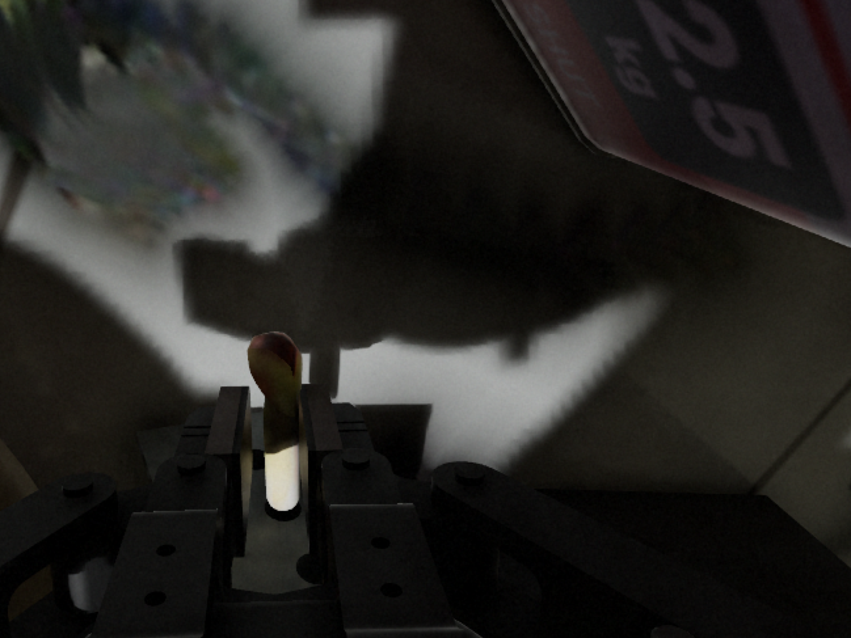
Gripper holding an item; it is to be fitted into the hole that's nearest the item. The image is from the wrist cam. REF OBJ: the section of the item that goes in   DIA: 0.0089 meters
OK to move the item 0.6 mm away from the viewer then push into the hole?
No. That move goes the wrong way. Tilt the item's tail end 5° to the right and 12° away from the viewer, pivoting on its leading end. Move the item 0.6 mm toward the viewer. Then slide it straight in.
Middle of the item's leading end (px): (283, 499)
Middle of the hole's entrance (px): (282, 508)
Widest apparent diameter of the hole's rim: 37 px
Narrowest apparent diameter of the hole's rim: 25 px
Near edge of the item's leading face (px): (282, 513)
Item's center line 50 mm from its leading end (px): (279, 356)
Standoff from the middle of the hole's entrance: 2.4 mm
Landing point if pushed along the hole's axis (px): (282, 506)
